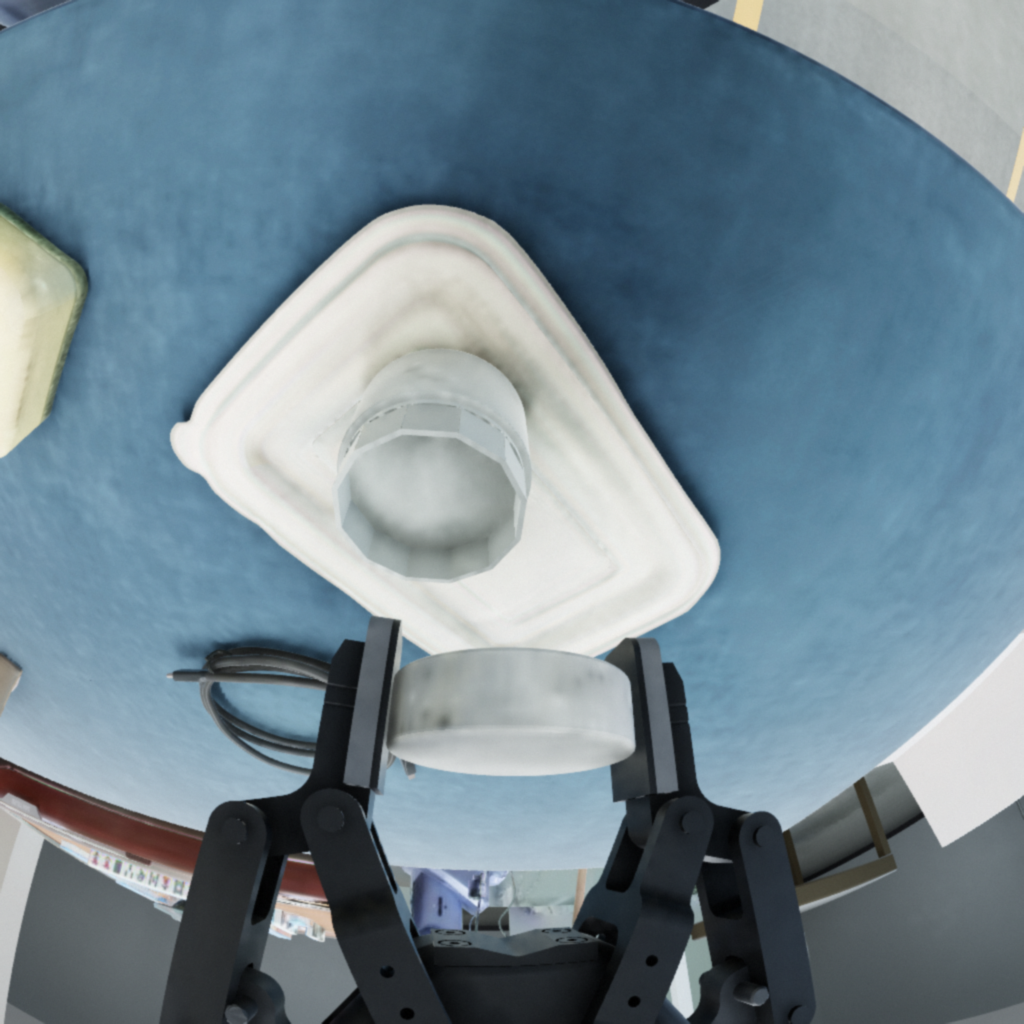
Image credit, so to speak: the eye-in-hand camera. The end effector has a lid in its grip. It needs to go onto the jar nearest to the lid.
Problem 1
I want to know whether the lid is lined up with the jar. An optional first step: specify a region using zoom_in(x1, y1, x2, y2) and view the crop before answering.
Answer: zoom_in(210, 250, 730, 770)
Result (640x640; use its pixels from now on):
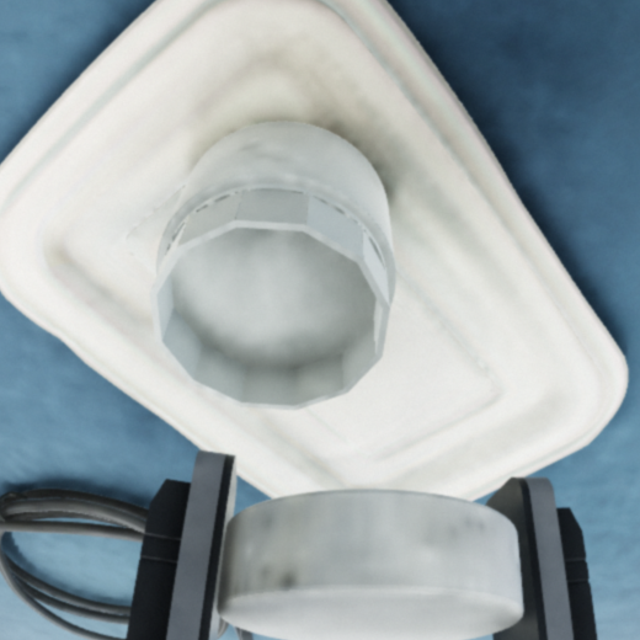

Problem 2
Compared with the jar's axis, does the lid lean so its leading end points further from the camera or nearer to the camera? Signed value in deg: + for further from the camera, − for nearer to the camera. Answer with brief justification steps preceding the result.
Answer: Leading end at (371, 542)
10 mm back along its center line: (370, 594)
If it were straight, that would be at (373, 589)
The difference has a component of 6.3 px further from the camera
At about 2.58 px/mm, that's 6.3 / 2.58 = 2.4 mm
Its tail end leans asin(2.4 / 10) = 14° that way, so its leading end points nearer to the camera
=> -14

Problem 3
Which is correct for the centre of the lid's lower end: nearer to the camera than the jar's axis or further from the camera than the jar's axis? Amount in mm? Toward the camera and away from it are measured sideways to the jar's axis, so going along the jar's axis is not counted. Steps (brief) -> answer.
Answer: Leading end at (371, 542), jar at (268, 326)
Gap along the axis ≈ 33.0 mm
Pushed straight on, it lands at (365, 414)
Its miss has a component of 84.9 px further from the camera
Scale that way ≈ 3.55 px/mm
Offset = 84.9 / 3.55 = 23.9 mm
=> 23.9 mm further

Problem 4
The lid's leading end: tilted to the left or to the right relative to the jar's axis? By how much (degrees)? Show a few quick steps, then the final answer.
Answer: Leading end at (371, 542)
10 mm back along its center line: (370, 594)
If it were straight, that would be at (373, 589)
The difference has a component of 1.8 px to the left
At about 5.62 px/mm, that's 1.8 / 5.62 = 0.3 mm
Its tail end leans asin(0.3 / 10) = 2° that way, so its leading end points to the right
=> 2° right
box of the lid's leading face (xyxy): [225, 486, 517, 578]
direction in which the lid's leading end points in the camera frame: [0.01, -0.79, 0.61]
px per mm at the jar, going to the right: 5.1
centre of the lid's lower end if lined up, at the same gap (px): (251, 458)
